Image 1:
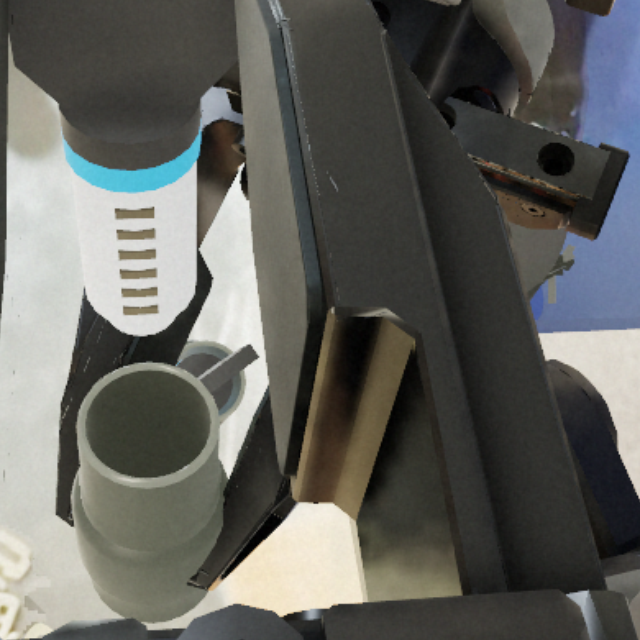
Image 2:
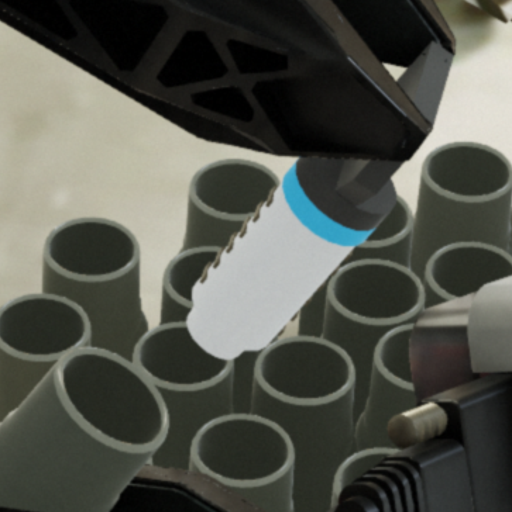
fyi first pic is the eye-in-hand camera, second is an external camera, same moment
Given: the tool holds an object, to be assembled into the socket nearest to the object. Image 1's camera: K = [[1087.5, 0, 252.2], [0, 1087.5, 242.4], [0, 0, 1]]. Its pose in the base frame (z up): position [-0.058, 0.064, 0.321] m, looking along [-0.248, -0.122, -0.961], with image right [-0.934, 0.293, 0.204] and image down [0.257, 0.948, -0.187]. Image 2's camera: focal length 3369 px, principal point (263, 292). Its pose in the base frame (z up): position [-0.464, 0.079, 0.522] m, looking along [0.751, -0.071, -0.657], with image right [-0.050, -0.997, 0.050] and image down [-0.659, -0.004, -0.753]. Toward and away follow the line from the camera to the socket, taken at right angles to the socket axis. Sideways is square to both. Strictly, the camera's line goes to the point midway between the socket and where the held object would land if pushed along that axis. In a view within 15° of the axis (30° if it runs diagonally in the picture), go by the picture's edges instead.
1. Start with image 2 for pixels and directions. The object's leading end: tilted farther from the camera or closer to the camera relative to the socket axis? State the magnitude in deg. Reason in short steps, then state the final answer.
Leading end at (213, 334)
50 mm back along its center line: (400, 120)
If it were straight, that would be at (397, 119)
The difference has a component of 1.1 px farther from the camera
At about 3.36 px/mm, that's 1.1 / 3.36 = 0.3 mm
Its tail end leans asin(0.3 / 50) = 0° that way
Answer: 0 degrees
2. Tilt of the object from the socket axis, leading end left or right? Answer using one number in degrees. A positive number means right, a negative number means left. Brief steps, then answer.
Leading end at (213, 334)
50 mm back along its center line: (400, 120)
If it were straight, that would be at (397, 119)
The difference has a component of 3.3 px right
At about 6.84 px/mm, that's 3.3 / 6.84 = 0.5 mm
Its tail end leans asin(0.5 / 50) = 1° that way, so its leading end points left
Answer: -1
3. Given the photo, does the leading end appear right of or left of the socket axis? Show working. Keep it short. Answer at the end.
Leading end at (213, 334), socket at (114, 396)
Gap along the axis ≈ 20.4 mm
Pushed straight in, it lands at (144, 415)
Its miss has a component of 35.1 px right
Scale that way ≈ 6.35 px/mm
Offset = 35.1 / 6.35 = 5.5 mm
Answer: right
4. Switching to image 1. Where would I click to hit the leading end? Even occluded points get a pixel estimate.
(142, 305)
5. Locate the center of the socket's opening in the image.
(148, 420)
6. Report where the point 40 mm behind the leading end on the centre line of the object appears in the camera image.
(128, 79)
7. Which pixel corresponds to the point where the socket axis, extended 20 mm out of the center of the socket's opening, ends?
(144, 341)
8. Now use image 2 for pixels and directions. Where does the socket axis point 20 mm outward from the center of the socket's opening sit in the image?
(182, 316)
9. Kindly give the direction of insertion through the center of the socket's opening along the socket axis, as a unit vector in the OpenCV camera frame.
[-0.54, 0.64, 0.55]
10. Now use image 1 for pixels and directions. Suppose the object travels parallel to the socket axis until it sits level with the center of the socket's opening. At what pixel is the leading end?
(146, 387)
